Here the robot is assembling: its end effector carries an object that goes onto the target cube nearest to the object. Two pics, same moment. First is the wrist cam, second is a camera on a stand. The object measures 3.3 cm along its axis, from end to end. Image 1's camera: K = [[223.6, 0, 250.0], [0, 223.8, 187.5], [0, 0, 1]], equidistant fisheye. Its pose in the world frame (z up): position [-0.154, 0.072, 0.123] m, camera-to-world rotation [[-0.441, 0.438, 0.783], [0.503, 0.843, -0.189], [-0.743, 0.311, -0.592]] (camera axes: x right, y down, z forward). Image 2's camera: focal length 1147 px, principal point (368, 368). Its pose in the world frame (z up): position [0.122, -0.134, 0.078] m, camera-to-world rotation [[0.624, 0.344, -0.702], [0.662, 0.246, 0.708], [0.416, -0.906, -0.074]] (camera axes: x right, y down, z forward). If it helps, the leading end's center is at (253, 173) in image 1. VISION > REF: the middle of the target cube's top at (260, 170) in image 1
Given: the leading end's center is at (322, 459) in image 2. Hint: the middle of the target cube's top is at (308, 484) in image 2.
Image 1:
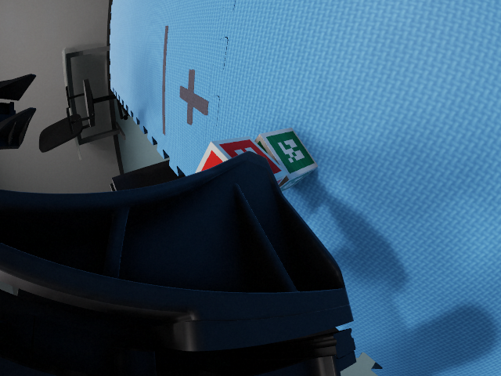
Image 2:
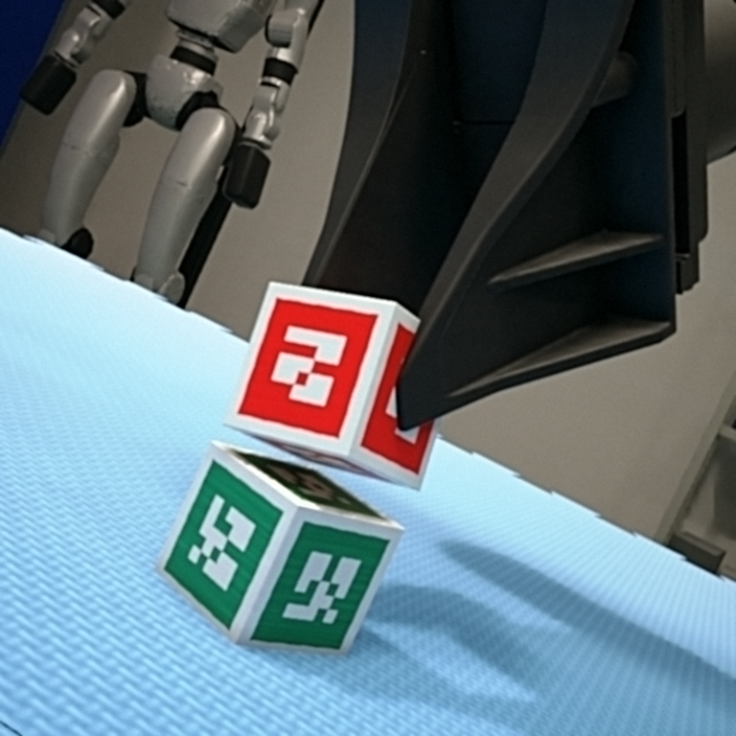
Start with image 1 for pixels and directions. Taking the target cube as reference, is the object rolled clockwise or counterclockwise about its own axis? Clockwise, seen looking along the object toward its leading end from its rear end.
counterclockwise
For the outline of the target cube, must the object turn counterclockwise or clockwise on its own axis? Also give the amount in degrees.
11° clockwise
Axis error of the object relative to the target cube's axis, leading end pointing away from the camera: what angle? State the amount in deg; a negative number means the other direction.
15
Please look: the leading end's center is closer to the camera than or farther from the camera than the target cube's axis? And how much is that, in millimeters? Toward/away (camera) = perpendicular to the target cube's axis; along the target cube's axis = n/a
0.2 mm closer
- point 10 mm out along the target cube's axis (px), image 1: (248, 174)
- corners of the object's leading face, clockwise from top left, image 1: (249, 135), (288, 173), (258, 209), (225, 173)
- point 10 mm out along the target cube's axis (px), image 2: (327, 442)
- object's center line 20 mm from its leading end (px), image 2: (350, 372)
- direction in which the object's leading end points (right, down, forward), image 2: [-0.30, 0.94, -0.17]
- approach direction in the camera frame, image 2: [-0.42, 0.91, 0.07]
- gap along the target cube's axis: 6.2 mm
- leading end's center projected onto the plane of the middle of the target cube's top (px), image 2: (310, 484)
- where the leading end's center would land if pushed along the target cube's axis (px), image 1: (261, 170)
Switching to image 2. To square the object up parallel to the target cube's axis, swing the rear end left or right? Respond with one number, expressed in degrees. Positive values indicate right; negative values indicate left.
7
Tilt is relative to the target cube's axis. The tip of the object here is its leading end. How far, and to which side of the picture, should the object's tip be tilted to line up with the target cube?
7° to the left
